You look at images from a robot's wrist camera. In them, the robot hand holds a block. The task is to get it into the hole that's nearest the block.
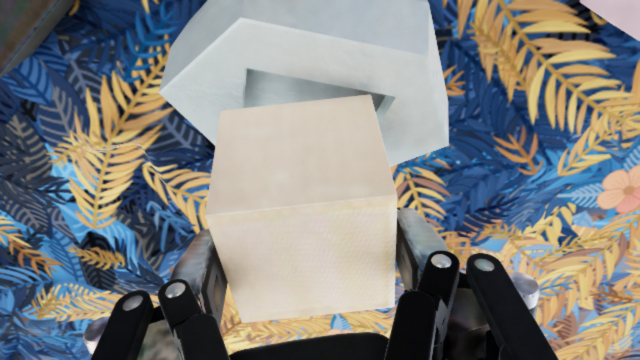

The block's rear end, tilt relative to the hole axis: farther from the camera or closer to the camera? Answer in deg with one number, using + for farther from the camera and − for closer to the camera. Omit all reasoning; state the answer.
-25

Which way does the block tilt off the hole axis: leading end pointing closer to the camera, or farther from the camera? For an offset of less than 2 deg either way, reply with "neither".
Farther

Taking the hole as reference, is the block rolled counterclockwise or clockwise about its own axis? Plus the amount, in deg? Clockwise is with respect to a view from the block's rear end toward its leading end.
Counterclockwise, 16 deg

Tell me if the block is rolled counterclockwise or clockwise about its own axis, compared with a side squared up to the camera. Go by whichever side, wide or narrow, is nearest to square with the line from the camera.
Counterclockwise

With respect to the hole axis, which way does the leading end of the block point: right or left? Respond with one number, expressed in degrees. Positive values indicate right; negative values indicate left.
-7

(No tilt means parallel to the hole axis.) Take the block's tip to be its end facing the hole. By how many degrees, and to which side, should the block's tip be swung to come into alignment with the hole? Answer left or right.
7 degrees, right
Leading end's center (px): [303, 160]
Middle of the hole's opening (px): [309, 121]
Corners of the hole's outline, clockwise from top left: [244, 67], [396, 96], [357, 161], [238, 140]
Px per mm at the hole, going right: 2.2
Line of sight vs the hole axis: 59 deg
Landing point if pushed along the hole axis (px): [308, 121]
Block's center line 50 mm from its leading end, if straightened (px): [289, 274]
